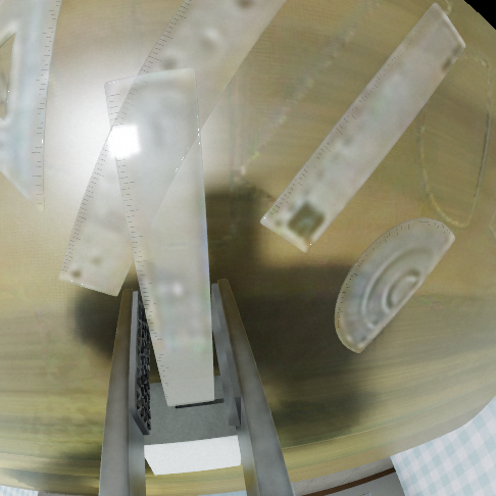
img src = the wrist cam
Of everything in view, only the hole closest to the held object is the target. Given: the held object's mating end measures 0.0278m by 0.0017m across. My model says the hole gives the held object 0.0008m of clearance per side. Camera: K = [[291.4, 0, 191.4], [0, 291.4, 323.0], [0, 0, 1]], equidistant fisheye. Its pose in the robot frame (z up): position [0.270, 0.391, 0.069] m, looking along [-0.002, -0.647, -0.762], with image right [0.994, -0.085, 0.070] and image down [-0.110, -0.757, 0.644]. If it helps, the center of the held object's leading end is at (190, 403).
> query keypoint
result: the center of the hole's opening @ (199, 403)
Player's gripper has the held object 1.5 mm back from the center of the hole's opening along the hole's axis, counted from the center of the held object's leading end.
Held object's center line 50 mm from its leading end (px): (182, 343)
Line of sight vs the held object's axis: 34°
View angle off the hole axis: 34°
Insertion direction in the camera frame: [0.09, 0.76, 0.65]
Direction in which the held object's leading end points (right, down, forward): [0.08, 0.76, 0.65]
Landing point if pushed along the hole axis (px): (191, 404)
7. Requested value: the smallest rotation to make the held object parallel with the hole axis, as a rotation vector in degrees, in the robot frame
[0, 0, 1]
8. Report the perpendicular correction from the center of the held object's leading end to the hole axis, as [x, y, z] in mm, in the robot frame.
[5.1, 0.0, -0.2]
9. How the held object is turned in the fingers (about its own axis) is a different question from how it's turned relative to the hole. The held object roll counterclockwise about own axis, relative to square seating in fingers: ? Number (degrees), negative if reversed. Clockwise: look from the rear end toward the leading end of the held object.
0
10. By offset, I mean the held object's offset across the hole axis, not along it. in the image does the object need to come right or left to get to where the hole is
right
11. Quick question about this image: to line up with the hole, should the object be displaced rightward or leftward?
It should be displaced rightward.
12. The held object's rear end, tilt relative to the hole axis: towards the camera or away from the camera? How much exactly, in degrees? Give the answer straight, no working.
0°
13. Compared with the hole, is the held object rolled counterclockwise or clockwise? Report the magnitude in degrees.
0°
